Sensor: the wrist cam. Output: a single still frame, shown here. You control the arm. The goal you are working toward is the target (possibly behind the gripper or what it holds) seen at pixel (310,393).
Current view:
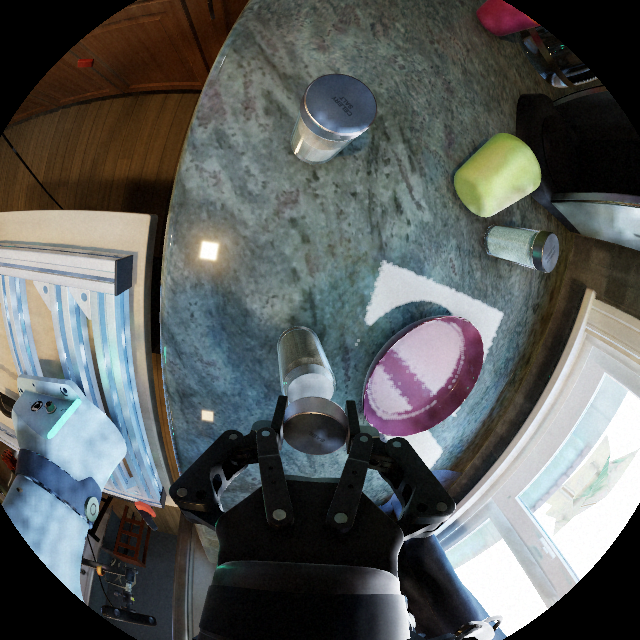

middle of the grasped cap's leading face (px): x=315, y=420
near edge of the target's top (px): x=305, y=373
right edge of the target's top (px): x=336, y=387
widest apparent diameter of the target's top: 52 px
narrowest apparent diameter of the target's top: 40 px
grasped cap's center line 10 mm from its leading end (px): x=314, y=430
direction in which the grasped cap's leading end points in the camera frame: [0.07, -0.36, 0.93]
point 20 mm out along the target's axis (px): x=315, y=411
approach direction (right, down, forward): [-0.20, -0.37, 0.91]
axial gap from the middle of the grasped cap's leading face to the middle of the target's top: 23.5 mm
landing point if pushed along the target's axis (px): x=309, y=399
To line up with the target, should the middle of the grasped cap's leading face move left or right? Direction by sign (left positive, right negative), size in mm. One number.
-1.7
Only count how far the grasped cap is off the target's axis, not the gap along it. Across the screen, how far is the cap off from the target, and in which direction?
1.7 mm to the left
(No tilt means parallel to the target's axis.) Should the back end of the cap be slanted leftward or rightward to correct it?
It should be slanted rightward.
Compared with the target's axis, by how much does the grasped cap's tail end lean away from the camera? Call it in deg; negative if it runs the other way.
-3.6
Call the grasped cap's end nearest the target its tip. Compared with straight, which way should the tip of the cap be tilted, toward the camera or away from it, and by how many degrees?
Toward the camera, 3.6°
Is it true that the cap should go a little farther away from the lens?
No
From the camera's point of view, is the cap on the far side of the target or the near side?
The far side
